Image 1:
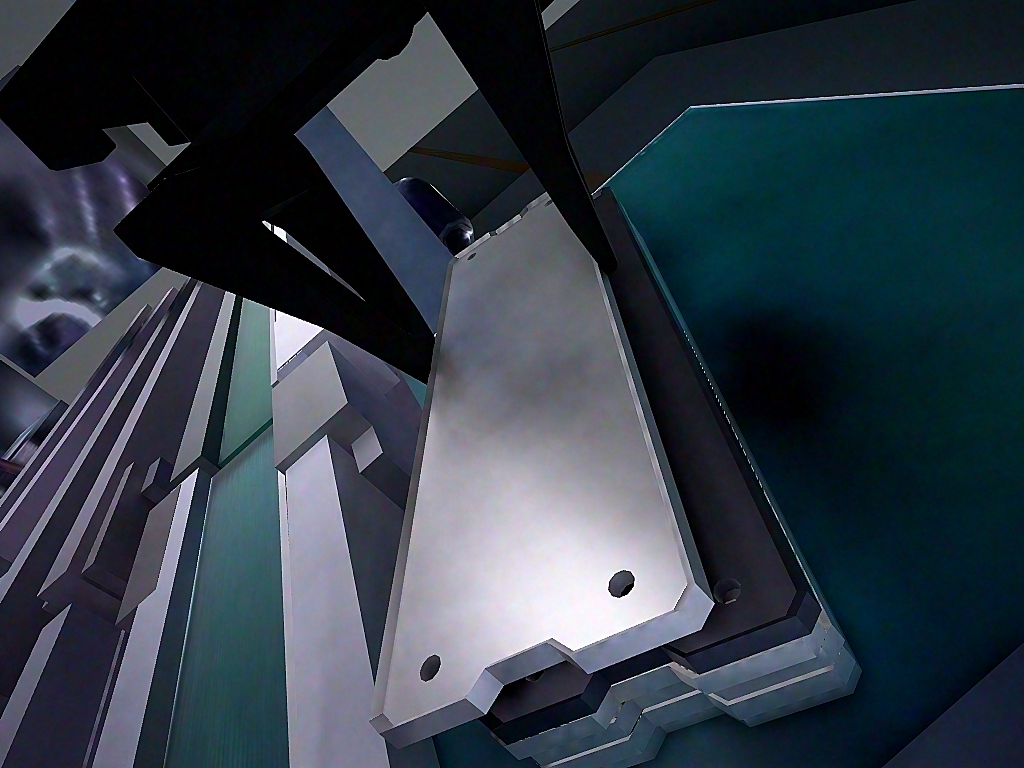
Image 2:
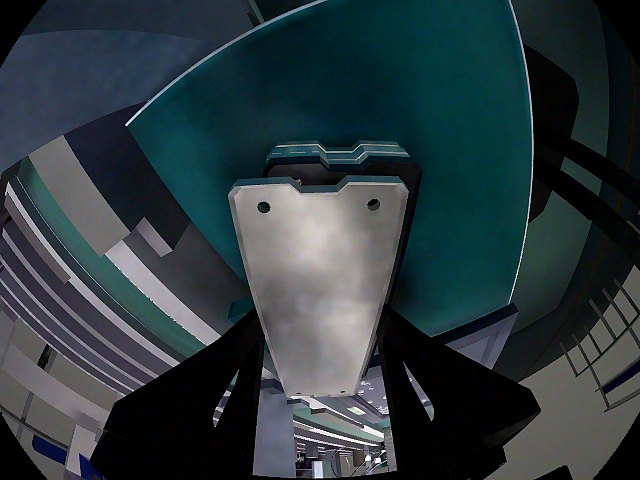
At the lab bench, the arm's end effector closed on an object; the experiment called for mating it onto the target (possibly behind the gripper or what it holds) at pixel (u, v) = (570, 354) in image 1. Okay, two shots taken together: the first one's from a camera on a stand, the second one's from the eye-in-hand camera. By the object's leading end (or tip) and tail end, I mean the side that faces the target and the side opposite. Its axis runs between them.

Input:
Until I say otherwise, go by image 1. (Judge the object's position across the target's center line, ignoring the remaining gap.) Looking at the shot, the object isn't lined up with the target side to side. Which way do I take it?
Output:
Right
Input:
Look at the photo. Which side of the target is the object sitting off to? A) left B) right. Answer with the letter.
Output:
A
